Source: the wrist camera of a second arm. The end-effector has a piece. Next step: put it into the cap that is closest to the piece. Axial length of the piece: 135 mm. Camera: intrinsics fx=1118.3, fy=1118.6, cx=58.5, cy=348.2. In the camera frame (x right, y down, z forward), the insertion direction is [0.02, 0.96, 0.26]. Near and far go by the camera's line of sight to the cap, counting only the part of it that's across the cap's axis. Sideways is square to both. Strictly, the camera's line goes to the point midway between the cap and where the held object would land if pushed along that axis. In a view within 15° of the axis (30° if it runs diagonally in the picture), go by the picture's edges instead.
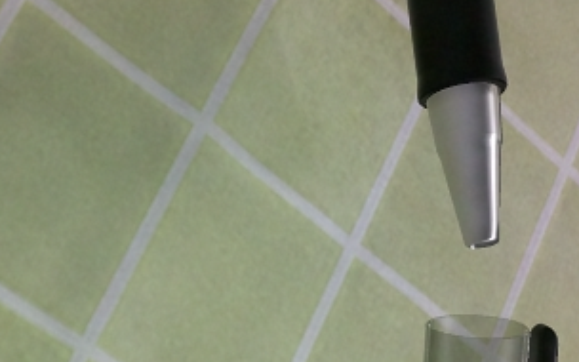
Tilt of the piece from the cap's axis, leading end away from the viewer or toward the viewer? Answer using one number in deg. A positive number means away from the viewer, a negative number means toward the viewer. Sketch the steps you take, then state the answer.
If it were straight, the piece would be seen about 80° from end-on
It's seen about 102° from end-on
Its tail end leans 102 - 80 = 22° away from the viewer, so its leading end points toward the viewer
Final answer: -22
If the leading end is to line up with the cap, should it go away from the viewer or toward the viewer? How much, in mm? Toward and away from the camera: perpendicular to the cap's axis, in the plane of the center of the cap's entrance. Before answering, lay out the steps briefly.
Leading end at [482, 245], cap at [477, 326]
Gap along the axis ≈ 8.0 mm
Pushed straight in, it lands at [475, 325]
Its miss has a component of 1.0 px away from the viewer
Scale that way ≈ 2.37 px/mm
Offset = 1.0 / 2.37 = 0.4 mm
Final answer: toward, 0.4 mm
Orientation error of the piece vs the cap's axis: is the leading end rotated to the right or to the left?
right
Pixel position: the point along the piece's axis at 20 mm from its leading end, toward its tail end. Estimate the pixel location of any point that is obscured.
[457, 51]
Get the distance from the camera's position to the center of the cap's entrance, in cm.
11.9 cm
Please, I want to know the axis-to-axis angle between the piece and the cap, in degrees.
24°
